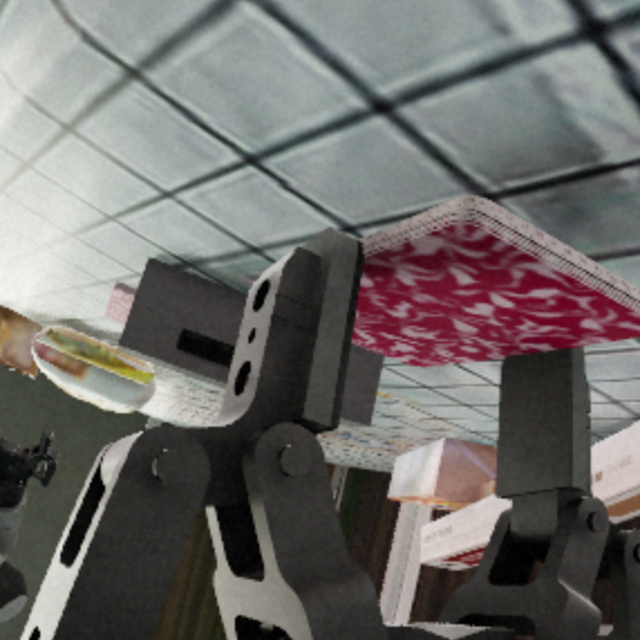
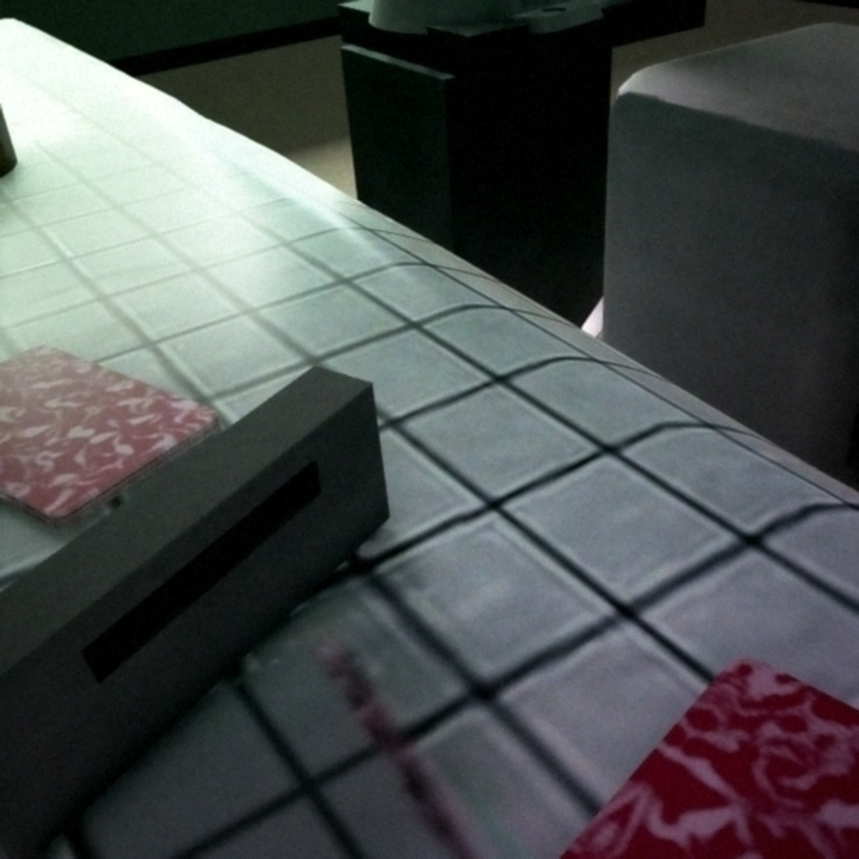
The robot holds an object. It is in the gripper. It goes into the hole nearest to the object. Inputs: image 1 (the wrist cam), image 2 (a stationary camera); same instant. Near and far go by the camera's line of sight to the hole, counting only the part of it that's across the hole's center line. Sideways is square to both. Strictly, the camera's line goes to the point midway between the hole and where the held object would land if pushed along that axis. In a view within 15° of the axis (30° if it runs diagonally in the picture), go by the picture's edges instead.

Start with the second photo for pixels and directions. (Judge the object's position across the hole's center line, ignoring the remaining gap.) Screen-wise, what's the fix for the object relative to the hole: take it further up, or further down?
Take it further up on the screen.
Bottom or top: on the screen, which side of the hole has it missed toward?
bottom
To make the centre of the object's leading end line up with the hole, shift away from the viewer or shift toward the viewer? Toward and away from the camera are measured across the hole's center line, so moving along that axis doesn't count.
Away
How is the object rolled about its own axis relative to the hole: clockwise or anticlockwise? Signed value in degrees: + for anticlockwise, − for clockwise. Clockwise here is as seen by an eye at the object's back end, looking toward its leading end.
0
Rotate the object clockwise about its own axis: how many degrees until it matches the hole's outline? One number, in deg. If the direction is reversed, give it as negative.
0
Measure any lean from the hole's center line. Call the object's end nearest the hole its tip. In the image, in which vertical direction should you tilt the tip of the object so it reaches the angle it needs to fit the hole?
Down
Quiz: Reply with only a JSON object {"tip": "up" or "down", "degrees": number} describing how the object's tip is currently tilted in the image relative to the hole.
{"tip": "up", "degrees": 7}
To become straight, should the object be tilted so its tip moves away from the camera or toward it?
It should be tilted so its tip moves toward the camera.
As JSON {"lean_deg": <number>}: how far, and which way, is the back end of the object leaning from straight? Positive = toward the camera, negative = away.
{"lean_deg": 7}
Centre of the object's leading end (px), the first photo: [337, 329]
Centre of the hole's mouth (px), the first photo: [252, 363]
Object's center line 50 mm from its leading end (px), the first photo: [451, 305]
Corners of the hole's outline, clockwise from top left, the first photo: [182, 327], [325, 375], [320, 396], [175, 348]
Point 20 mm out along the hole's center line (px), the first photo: [264, 357]
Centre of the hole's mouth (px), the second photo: [216, 561]
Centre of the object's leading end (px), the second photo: [638, 774]
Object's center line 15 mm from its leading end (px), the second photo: [732, 833]
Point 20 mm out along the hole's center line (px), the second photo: [294, 597]
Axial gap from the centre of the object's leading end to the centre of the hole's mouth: 89 mm
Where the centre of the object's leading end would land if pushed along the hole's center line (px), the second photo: [203, 570]
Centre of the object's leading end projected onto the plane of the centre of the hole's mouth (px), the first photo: [259, 367]
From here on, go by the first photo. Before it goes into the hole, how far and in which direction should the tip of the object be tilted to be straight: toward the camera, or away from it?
6° away from the camera
